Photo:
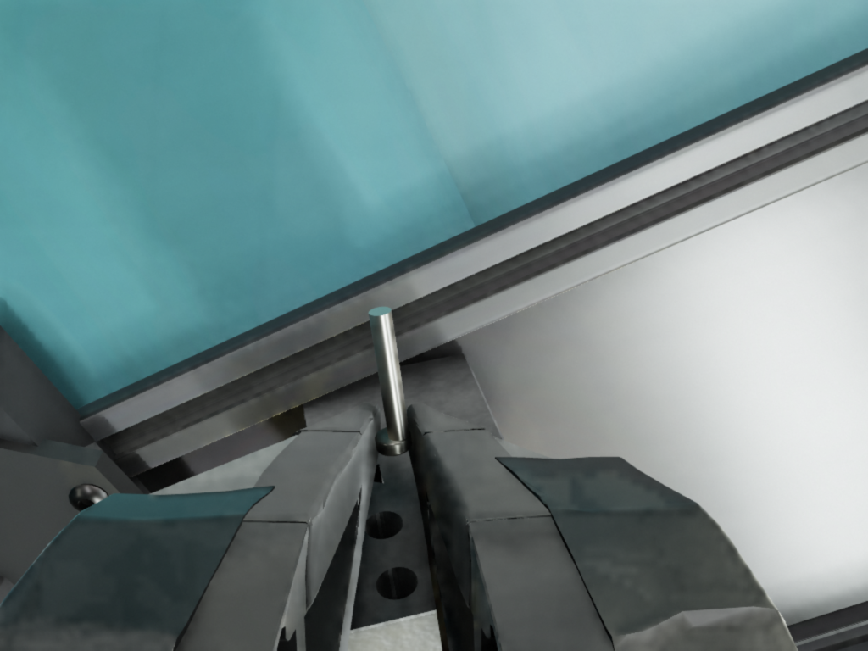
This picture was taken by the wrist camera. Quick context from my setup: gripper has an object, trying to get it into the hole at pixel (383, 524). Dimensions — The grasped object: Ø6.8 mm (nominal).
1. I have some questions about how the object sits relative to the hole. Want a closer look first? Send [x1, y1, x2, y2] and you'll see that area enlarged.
[210, 300, 550, 640]
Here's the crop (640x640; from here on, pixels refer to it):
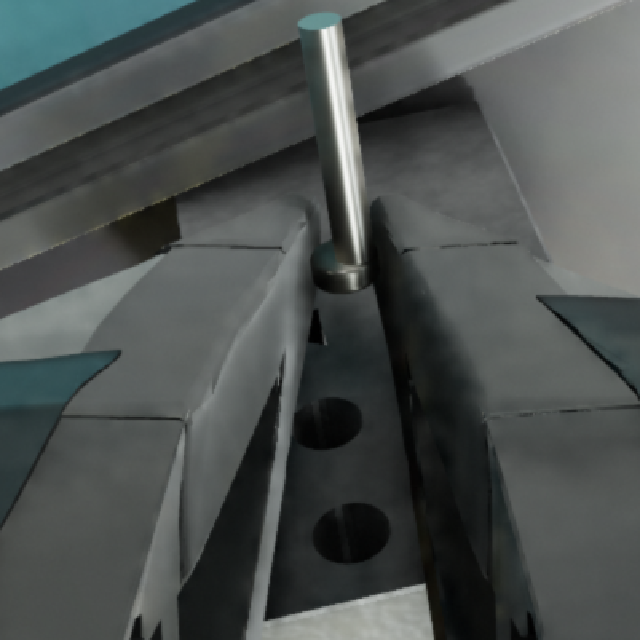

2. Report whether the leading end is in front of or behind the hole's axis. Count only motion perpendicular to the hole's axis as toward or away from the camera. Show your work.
Leading end at (347, 277), hole at (326, 423)
Gap along the axis ≈ 14.3 mm
Pushed straight in, it lands at (363, 384)
Its miss has a component of 32.1 px away from the viewer
Scale that way ≈ 6.75 px/mm
Offset = 32.1 / 6.75 = 4.8 mm
=> Behind

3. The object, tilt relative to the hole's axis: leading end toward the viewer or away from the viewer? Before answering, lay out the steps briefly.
If it were straight, the object would be seen about 51° from end-on
It's seen about 58° from end-on
Its tail end leans 58 - 51 = 7° away from the viewer, so its leading end points toward the viewer
=> Toward

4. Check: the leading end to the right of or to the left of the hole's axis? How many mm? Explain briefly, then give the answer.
Leading end at (347, 277), hole at (326, 423)
Gap along the axis ≈ 14.3 mm
Pushed straight in, it lands at (363, 384)
Its miss has a component of 43.1 px to the right
Scale that way ≈ 9.73 px/mm
Offset = 43.1 / 9.73 = 4.4 mm
=> 4.4 mm right
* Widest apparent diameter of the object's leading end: 68 px
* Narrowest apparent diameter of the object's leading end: 36 px
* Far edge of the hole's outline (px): (323, 398)
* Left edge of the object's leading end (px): (313, 283)
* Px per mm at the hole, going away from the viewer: 6.9
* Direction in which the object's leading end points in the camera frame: [0.11, 0.91, 0.40]
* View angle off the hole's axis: 47°
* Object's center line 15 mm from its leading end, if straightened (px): (327, 155)
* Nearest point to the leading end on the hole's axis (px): (307, 316)
